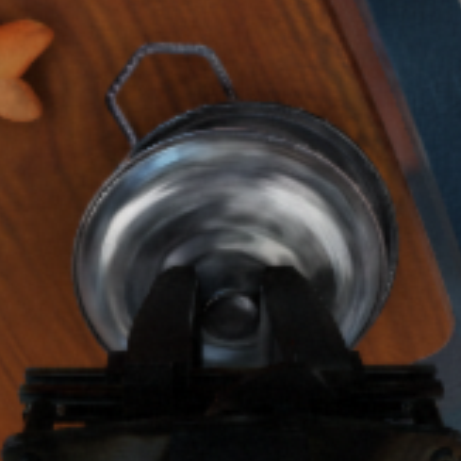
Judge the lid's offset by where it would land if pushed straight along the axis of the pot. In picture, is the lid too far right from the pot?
No
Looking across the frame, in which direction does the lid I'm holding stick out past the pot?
To the left.
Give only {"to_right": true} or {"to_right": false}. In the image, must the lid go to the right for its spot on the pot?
{"to_right": true}
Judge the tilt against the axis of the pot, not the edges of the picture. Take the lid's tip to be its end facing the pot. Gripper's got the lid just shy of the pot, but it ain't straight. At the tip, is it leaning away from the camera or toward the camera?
Toward
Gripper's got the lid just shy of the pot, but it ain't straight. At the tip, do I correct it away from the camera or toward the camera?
Away
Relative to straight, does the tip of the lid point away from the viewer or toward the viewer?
toward
